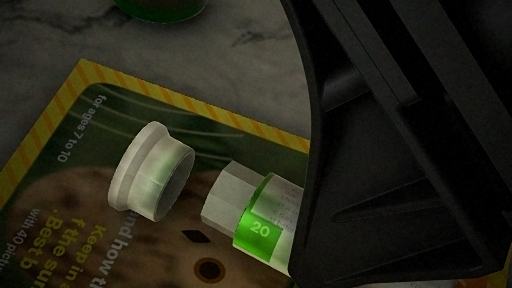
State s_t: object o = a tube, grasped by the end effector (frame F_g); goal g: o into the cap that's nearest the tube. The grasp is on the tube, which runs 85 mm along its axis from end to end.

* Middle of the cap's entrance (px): [174, 185]
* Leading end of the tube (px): [217, 190]
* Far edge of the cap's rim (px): [181, 189]
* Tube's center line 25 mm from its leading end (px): [280, 224]
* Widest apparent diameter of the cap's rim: 72 px
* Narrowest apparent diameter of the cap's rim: 16 px
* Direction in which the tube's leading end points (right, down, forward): [-0.88, -0.45, 0.18]
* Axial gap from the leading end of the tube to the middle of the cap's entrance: 14.6 mm
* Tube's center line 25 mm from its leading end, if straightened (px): [280, 224]
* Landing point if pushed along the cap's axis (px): [180, 171]
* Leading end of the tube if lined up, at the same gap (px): [211, 205]

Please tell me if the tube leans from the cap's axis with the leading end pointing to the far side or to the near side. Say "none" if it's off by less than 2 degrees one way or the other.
none

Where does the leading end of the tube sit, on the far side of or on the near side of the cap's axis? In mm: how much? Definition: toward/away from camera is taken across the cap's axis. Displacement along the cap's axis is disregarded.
Near side, 2.4 mm
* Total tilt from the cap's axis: 1 degree
